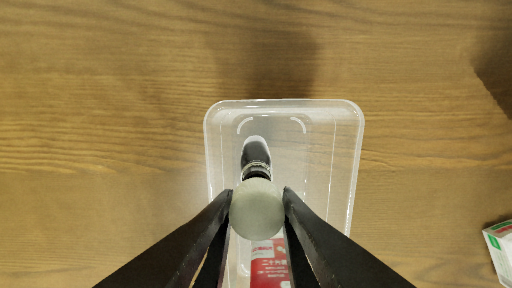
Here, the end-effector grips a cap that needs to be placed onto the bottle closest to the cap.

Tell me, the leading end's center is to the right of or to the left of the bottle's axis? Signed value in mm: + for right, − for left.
-0.1
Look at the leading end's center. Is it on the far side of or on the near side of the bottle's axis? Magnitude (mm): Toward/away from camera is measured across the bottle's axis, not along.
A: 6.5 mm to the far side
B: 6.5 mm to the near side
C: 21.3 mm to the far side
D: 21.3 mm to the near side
B
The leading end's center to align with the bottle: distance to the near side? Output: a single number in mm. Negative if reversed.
-6.5
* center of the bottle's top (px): [256, 184]
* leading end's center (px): [256, 200]
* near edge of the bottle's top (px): [256, 170]
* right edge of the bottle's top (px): [271, 184]
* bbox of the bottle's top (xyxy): [241, 170, 271, 198]
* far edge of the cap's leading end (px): [257, 222]
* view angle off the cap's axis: 31 degrees
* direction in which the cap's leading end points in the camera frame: [0.01, -0.19, 0.98]
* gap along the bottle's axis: 33.0 mm
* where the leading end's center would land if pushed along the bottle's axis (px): [256, 177]
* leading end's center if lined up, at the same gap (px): [257, 210]
